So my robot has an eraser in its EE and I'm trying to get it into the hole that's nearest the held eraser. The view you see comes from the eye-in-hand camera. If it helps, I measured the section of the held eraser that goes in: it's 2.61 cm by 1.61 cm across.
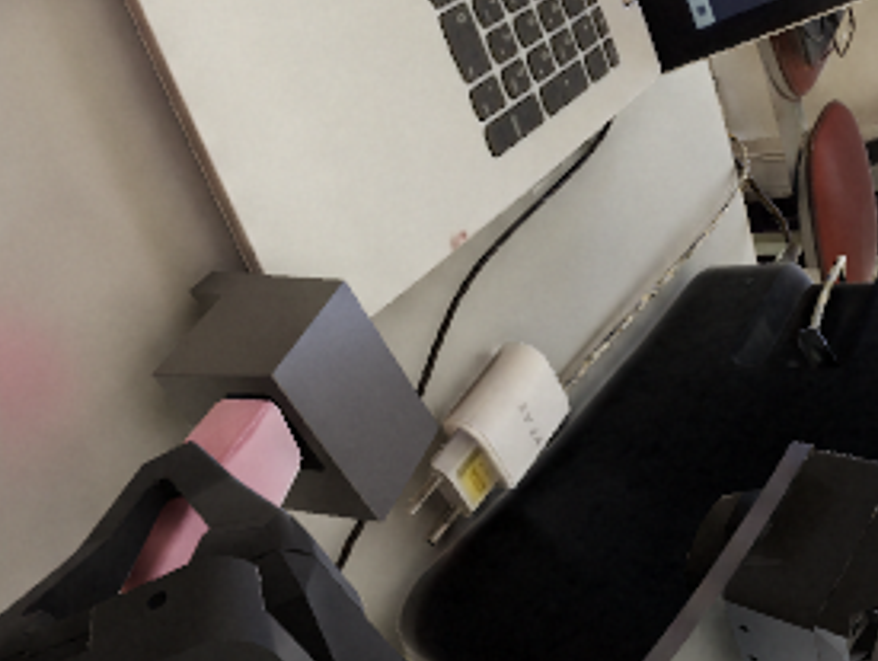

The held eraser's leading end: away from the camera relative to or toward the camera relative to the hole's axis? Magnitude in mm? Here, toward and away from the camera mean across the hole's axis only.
toward, 8 mm

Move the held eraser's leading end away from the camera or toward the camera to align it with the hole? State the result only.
away

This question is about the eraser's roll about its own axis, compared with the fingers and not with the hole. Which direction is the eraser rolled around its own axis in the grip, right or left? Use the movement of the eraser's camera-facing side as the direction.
right

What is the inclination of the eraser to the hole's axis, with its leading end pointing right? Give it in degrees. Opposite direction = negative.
-4

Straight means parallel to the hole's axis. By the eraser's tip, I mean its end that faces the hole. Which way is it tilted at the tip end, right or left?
left

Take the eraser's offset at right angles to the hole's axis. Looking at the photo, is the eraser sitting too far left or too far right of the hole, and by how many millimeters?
Too far left, 3 mm

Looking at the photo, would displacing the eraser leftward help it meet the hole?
No

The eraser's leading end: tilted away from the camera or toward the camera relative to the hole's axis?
away

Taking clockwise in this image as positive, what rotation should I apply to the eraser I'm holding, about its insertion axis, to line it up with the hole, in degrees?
-10°

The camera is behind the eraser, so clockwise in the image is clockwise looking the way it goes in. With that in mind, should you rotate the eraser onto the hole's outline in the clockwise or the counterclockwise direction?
Rotate it in the counterclockwise direction.

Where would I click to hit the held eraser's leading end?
(264, 424)

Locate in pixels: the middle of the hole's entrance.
(275, 433)

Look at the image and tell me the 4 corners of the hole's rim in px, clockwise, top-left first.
(221, 393), (270, 394), (328, 472), (279, 467)

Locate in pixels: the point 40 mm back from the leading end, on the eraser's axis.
(184, 548)

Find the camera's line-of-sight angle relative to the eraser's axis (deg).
56°

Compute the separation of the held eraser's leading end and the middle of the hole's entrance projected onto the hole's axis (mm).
4 mm

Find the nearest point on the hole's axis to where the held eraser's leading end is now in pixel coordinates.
(267, 443)

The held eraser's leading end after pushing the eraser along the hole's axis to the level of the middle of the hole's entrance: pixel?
(272, 413)
